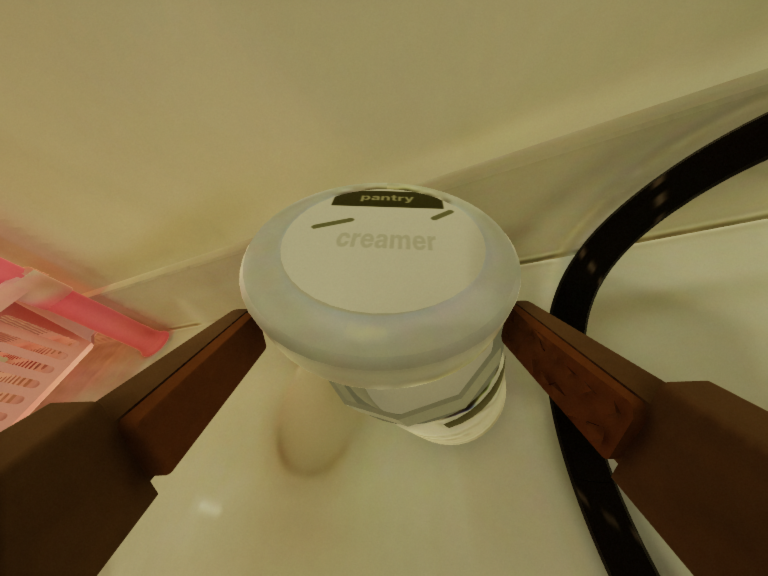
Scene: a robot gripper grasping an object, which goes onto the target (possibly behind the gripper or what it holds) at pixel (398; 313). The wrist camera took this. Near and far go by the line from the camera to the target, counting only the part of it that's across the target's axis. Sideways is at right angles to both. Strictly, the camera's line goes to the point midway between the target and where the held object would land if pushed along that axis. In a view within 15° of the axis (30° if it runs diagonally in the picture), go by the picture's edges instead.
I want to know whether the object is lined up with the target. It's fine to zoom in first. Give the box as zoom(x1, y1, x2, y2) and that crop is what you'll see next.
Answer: zoom(160, 70, 630, 540)
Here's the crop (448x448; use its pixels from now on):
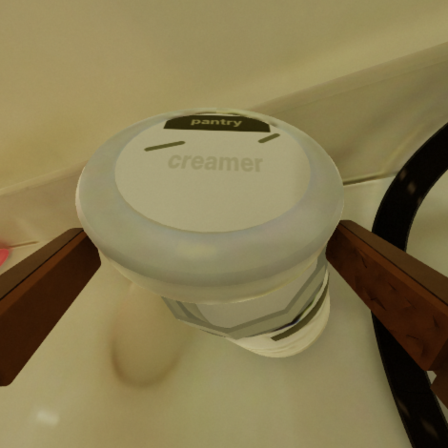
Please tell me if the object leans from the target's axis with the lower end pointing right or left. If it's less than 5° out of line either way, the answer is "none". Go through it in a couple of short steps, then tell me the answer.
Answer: Lower end at [212, 192]
10 mm back along its center line: [211, 173]
If it were straight, that would be at [202, 174]
The difference has a component of 8.8 px right
At about 2.68 px/mm, that's 8.8 / 2.68 = 3.3 mm
Its upper end leans asin(3.3 / 10) = 19° that way, so its lower end points left
Answer: left
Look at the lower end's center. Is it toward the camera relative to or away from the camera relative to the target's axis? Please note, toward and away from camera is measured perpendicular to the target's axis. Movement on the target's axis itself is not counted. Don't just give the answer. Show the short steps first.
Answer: Lower end at [212, 192], target at [227, 231]
Gap along the axis ≈ 20.7 mm
Pushed straight on, it lands at [227, 221]
Its miss has a component of 8.9 px away from the camera
Scale that way ≈ 1.68 px/mm
Offset = 8.9 / 1.68 = 5.3 mm
Answer: away
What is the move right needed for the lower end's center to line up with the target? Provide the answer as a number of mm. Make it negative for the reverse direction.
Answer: -2.6
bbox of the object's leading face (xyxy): [96, 135, 327, 306]
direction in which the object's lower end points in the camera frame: [0.01, 0.67, 0.75]
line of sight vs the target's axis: 38°
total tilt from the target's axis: 20°
